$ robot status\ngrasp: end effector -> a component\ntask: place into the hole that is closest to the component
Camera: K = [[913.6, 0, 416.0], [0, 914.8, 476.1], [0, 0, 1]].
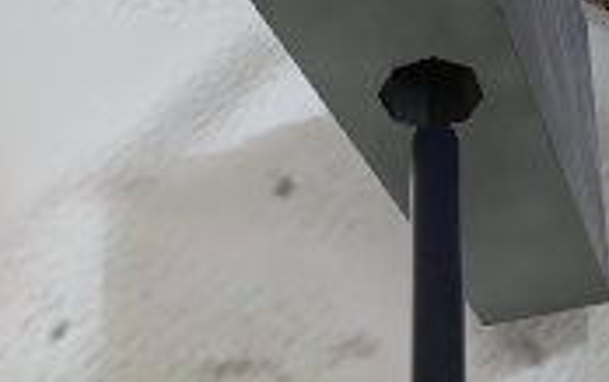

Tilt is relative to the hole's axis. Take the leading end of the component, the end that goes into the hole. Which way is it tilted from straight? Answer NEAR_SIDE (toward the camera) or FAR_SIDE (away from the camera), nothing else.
FAR_SIDE

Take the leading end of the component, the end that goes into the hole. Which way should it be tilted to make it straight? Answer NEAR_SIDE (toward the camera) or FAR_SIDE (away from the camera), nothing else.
NEAR_SIDE

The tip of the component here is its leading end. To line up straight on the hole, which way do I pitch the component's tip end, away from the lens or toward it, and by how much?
Toward the lens, 14°
